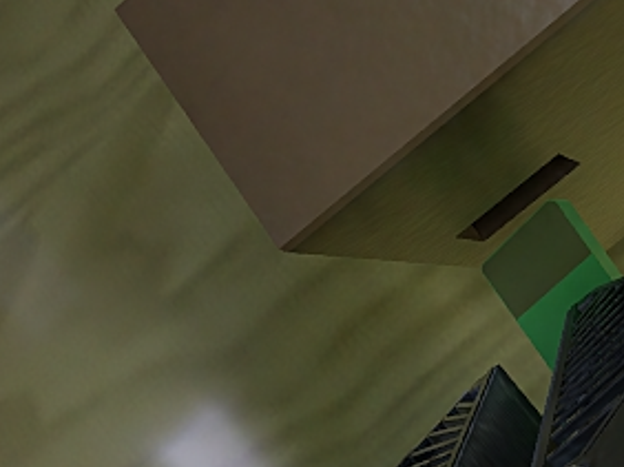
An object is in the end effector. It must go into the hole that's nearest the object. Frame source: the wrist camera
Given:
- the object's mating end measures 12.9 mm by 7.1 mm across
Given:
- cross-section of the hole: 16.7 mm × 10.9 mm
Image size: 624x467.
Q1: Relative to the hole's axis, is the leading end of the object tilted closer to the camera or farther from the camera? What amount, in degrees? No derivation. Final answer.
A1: closer, 6°

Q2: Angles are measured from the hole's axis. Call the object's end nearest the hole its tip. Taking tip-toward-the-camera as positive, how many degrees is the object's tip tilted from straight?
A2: 6 degrees

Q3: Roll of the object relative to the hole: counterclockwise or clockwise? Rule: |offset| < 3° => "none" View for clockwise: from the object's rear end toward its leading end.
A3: none

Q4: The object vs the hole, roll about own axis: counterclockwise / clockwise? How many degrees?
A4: counterclockwise, 1°

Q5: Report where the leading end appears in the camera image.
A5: [521, 224]

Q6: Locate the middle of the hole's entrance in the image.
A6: [519, 199]

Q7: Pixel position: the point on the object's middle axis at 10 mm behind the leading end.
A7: [567, 288]

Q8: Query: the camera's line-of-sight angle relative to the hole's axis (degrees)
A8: 75°

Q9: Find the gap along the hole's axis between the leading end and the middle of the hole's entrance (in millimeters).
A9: 3 mm

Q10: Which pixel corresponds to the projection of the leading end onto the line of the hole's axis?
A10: [532, 217]

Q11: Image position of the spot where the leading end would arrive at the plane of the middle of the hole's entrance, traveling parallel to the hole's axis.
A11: [508, 206]

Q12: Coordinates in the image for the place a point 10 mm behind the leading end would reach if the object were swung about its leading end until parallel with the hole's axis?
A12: [567, 287]

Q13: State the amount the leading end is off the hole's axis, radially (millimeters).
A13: 2 mm

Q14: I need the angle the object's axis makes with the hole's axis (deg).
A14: 6°
